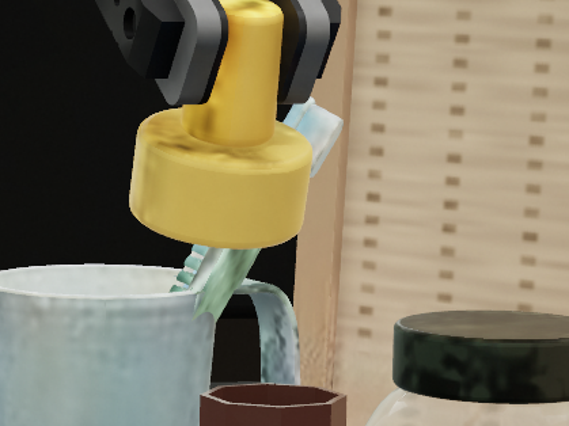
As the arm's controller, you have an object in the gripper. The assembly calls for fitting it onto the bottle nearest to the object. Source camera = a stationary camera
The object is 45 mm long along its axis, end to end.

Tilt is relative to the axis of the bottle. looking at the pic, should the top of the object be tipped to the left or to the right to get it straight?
left

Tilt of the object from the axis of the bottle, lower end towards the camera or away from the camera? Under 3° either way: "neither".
away

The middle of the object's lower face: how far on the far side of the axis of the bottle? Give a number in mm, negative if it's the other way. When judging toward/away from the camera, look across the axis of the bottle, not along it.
-0.9
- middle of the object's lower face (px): (215, 219)
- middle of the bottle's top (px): (273, 394)
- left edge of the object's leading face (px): (128, 208)
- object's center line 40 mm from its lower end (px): (240, 30)
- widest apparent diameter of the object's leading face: 174 px
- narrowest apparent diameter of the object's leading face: 60 px
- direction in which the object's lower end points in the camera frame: [-0.12, 0.92, 0.38]
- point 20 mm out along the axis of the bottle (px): (275, 297)
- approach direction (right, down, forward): [-0.02, 0.99, 0.15]
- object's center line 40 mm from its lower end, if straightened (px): (218, 20)
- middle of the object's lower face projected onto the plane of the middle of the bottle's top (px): (211, 393)
